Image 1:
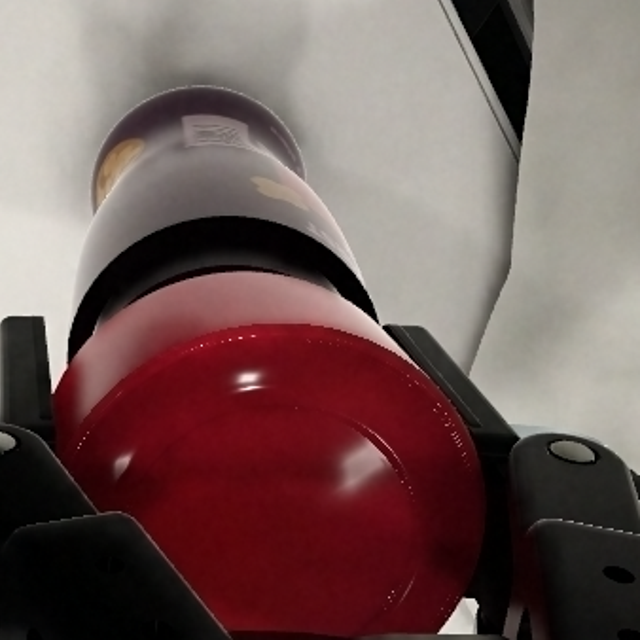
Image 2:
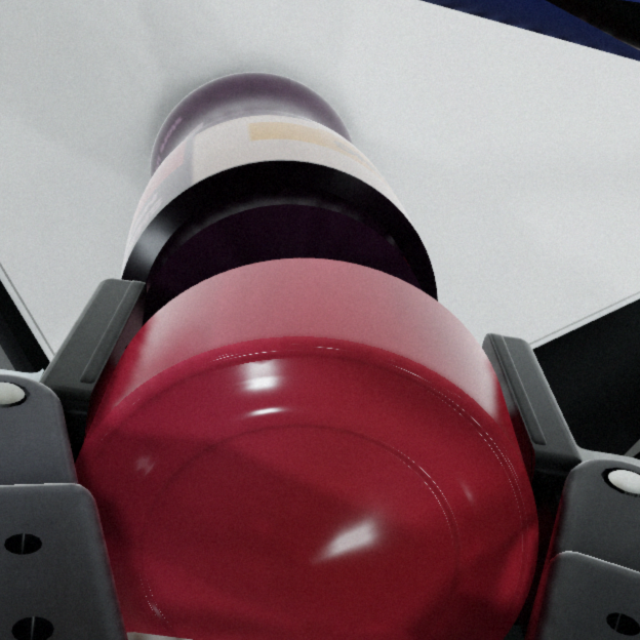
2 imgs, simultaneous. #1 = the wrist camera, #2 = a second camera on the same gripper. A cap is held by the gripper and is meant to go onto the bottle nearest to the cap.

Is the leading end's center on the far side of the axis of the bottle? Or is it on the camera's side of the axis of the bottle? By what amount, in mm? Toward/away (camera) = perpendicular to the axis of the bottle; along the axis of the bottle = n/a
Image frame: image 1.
Camera's side, 3 mm
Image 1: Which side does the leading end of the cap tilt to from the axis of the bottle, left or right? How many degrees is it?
Left, 7°
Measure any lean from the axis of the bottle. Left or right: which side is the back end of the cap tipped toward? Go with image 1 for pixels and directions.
Right
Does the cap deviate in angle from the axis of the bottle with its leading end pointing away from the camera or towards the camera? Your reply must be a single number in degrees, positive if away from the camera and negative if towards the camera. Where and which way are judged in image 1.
4
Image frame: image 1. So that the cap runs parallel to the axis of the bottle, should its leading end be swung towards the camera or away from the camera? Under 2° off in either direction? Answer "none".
Towards
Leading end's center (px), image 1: (231, 455)
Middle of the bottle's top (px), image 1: (227, 397)
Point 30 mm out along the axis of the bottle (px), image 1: (244, 507)
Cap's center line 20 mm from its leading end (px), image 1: (264, 530)
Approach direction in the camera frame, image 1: [0.08, -0.38, 0.92]
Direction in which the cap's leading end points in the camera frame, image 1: [-0.02, -0.30, 0.95]
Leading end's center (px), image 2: (305, 443)
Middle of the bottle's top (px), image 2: (285, 346)
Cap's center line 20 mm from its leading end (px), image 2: (300, 548)
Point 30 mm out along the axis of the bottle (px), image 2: (304, 449)
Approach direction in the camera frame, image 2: [-0.13, -0.29, 0.95]
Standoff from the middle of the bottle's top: 23 mm
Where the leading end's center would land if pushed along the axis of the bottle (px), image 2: (291, 367)
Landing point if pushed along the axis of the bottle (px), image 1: (221, 377)
